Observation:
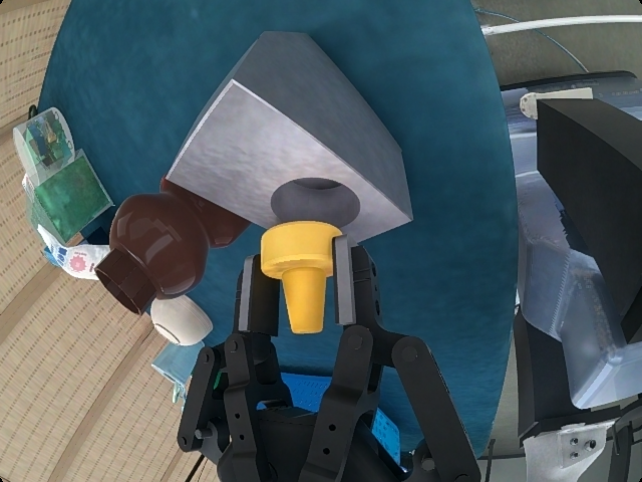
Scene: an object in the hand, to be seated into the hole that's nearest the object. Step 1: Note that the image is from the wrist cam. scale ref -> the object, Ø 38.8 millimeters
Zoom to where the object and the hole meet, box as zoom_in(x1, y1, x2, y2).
zoom_in(160, 110, 430, 380)
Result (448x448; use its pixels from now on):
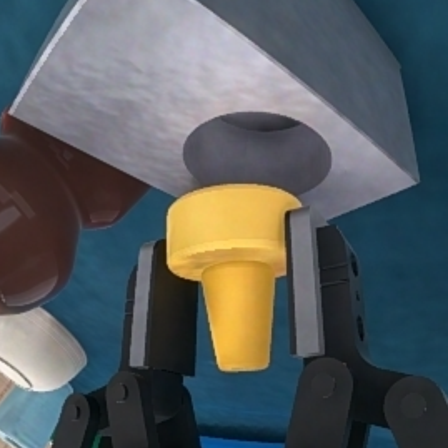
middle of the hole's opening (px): [256, 161]
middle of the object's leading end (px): [234, 210]
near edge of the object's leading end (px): [237, 181]
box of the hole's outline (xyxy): [182, 111, 331, 200]
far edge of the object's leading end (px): [233, 232]
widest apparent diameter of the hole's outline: 149 px
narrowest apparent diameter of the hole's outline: 89 px
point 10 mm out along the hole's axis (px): [254, 194]
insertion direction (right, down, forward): [0.05, -0.87, 0.48]
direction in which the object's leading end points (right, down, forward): [-0.07, -0.93, 0.35]
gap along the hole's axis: 6.0 mm
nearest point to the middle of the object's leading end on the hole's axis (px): [255, 180]
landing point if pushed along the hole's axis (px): [236, 192]
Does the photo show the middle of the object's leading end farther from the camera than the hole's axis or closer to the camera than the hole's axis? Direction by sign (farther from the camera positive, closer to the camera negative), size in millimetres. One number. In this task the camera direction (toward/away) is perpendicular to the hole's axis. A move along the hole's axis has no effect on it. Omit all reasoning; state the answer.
16.3
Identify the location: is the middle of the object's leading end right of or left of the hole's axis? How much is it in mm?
4.9 mm left
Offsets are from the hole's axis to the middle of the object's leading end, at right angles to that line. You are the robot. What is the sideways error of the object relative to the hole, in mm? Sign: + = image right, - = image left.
-4.9 mm
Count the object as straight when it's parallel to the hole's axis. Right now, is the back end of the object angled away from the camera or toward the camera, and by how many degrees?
Away from the camera, 8 degrees
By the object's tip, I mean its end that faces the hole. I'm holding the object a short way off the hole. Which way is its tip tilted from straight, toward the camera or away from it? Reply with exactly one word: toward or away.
toward
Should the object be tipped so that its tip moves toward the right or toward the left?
Its tip should move toward the right.
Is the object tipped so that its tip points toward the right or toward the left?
Its tip points toward the left.
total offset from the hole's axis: 17.0 mm
